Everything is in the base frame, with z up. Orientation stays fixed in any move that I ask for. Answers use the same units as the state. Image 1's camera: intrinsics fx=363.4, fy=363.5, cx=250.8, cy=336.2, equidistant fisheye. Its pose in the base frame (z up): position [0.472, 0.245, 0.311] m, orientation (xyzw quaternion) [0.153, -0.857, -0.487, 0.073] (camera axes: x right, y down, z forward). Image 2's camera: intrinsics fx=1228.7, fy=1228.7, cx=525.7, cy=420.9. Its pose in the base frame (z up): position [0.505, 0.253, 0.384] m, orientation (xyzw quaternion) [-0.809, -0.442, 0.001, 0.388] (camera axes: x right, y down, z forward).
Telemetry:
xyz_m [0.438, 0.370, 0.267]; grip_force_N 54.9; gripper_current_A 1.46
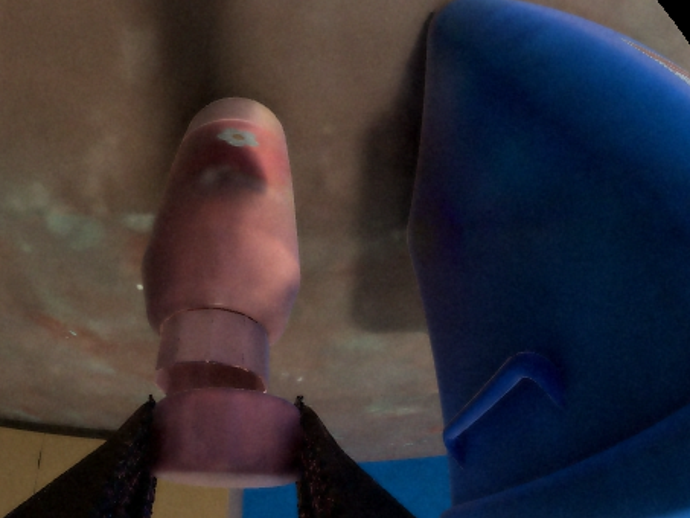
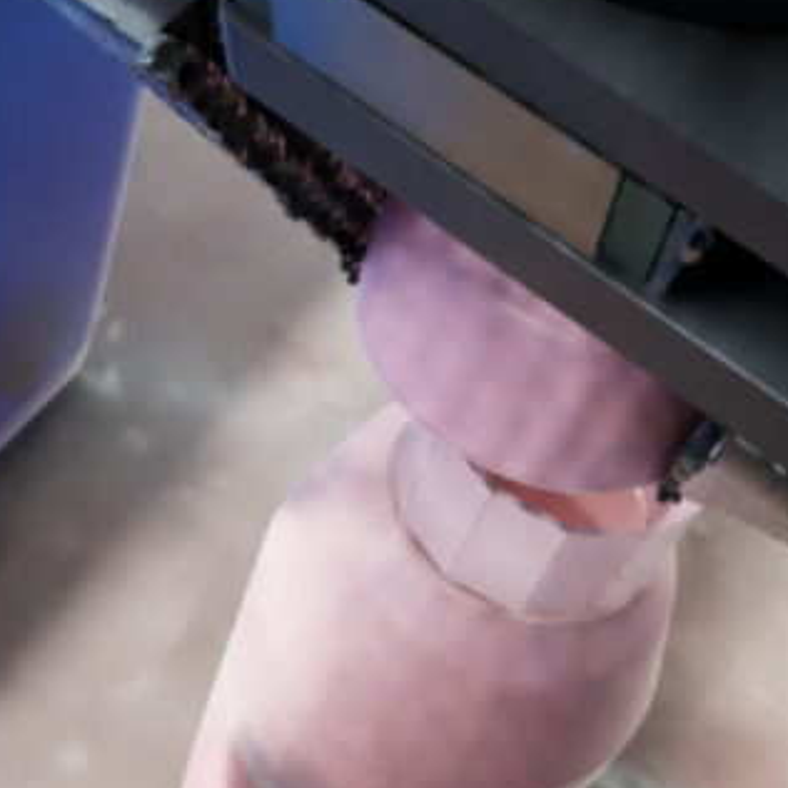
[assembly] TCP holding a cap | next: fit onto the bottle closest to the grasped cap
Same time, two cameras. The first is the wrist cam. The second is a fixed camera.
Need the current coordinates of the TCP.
[0.438, 0.370, 0.267]
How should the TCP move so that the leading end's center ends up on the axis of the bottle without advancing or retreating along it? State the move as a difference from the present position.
[0.005, 0.012, 0.000]
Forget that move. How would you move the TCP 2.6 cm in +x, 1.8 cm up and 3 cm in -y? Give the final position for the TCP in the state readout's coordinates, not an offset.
[0.464, 0.340, 0.285]
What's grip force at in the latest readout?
54.9 N
